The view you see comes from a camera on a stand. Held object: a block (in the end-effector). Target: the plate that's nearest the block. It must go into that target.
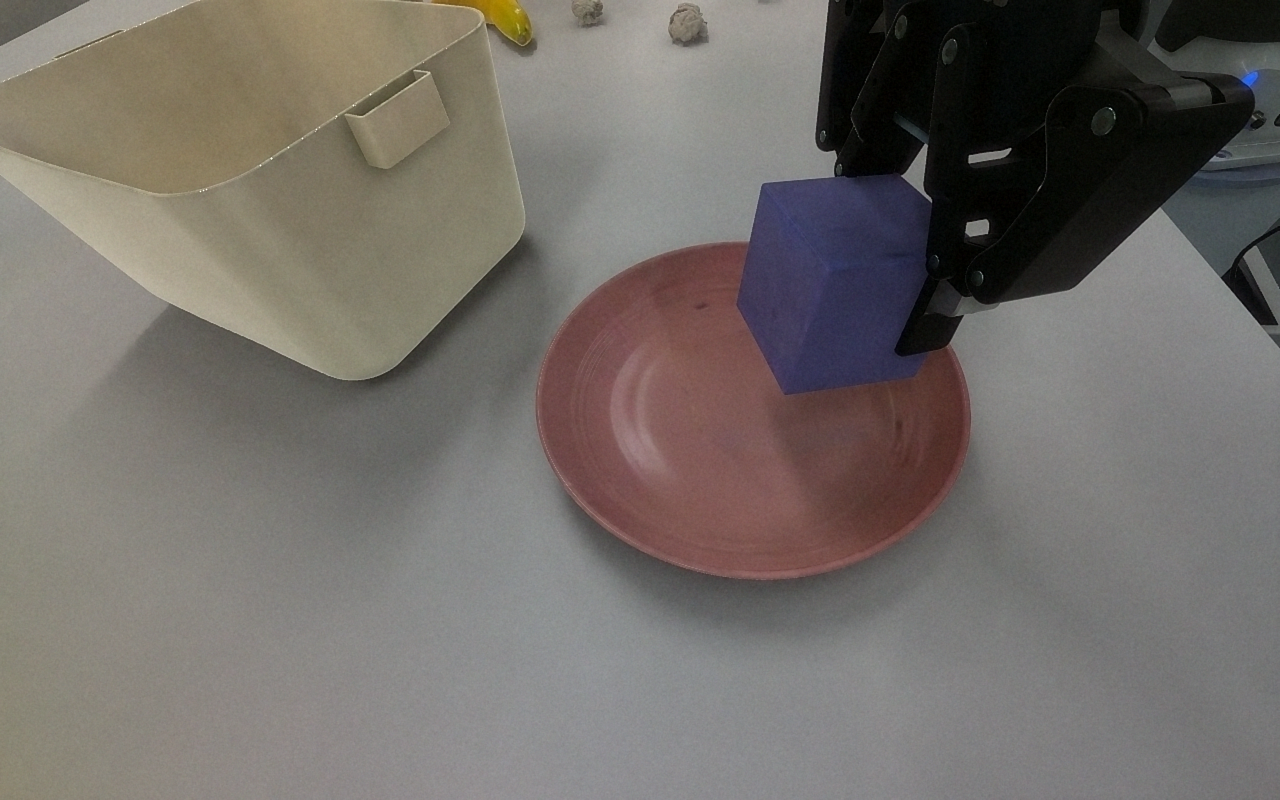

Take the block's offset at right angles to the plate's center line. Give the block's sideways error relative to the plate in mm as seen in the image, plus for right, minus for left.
+32.8 mm

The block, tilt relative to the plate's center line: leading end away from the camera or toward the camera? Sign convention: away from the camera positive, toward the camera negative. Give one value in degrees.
-7

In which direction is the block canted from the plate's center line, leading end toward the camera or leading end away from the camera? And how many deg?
Toward, 7°

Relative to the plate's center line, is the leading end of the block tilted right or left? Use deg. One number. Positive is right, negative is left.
-5

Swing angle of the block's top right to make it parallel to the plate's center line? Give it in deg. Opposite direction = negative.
-5

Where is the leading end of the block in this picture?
[819, 339]

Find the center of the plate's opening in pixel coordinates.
[740, 370]

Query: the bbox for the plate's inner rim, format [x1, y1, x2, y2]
[540, 243, 963, 569]

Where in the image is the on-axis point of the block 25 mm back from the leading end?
[836, 293]

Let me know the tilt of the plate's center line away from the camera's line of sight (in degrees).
40°

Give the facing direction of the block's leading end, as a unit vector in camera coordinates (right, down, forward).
[-0.02, 0.67, 0.74]

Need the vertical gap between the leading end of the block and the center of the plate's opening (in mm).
19.5 mm

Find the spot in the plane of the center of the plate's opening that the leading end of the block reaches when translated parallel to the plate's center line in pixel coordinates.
[812, 367]

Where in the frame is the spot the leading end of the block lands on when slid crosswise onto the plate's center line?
[742, 342]
